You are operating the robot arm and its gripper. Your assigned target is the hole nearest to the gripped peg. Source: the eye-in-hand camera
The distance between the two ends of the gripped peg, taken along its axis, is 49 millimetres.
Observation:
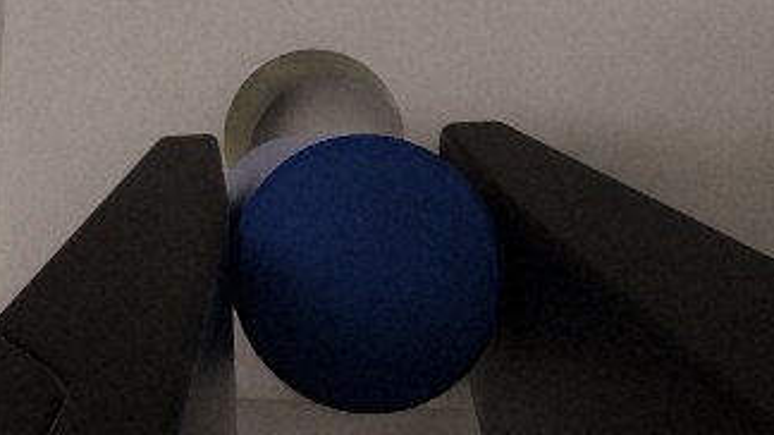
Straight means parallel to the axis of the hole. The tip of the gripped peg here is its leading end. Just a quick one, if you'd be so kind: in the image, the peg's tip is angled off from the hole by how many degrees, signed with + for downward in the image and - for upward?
-10°
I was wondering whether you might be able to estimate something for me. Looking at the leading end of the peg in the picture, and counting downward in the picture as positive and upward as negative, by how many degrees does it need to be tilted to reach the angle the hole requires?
+10°
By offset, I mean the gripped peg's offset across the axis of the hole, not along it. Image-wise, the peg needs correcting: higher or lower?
Higher
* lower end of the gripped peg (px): (301, 226)
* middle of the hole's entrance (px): (312, 137)
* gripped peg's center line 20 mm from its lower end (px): (322, 240)
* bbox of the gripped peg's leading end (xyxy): [211, 135, 390, 318]
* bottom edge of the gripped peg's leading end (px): (303, 318)
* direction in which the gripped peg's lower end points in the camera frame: [0.03, 0.14, 0.99]
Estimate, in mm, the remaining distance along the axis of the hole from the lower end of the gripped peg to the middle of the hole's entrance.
Unclear from nearly end-on: roughly 0 to 9 mm. A side view would settle it.
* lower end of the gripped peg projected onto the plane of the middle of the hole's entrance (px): (310, 233)
